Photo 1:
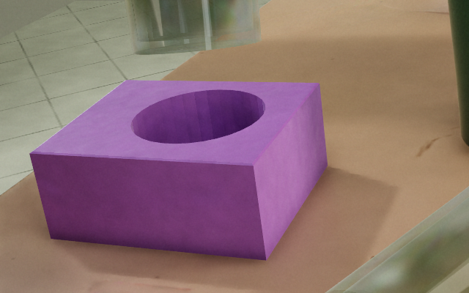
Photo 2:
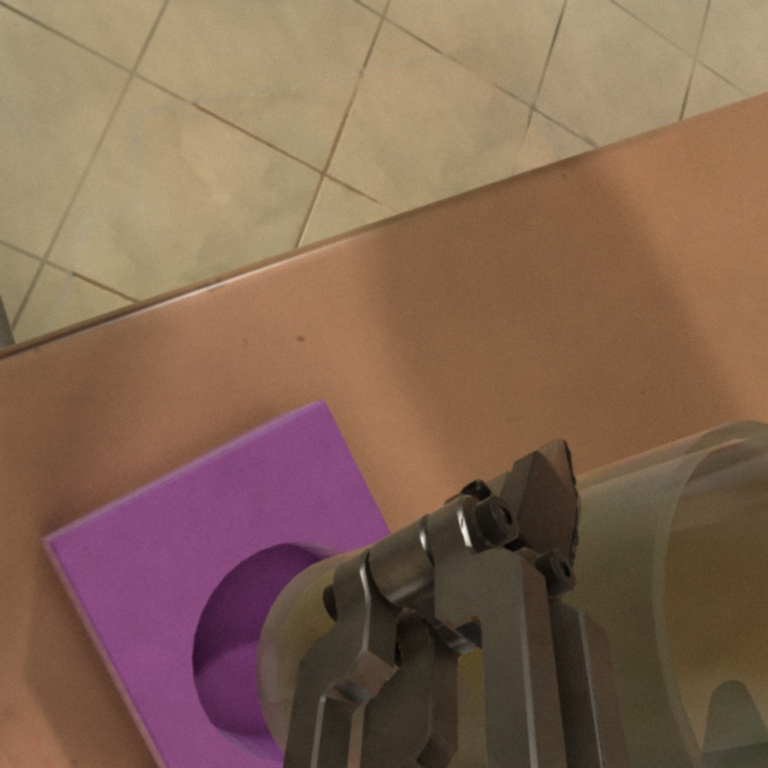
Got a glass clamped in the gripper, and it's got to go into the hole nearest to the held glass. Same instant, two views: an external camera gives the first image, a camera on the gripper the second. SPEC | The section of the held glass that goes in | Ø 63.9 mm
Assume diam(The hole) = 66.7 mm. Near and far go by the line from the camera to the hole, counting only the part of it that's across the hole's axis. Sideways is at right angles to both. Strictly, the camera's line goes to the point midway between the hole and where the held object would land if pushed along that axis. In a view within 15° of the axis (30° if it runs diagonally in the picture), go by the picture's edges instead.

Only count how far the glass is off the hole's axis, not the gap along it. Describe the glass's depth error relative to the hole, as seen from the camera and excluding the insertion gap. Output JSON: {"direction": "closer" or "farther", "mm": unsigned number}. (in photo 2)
{"direction": "farther", "mm": 5.2}

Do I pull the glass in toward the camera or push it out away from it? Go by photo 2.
Pull it in toward the camera, 5.2 mm.

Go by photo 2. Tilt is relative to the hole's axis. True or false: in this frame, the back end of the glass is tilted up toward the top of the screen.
True

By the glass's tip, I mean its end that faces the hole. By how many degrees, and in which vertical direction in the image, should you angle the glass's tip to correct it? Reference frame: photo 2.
12° up

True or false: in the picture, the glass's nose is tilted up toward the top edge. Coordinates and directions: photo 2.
False

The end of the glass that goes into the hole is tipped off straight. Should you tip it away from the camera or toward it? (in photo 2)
away
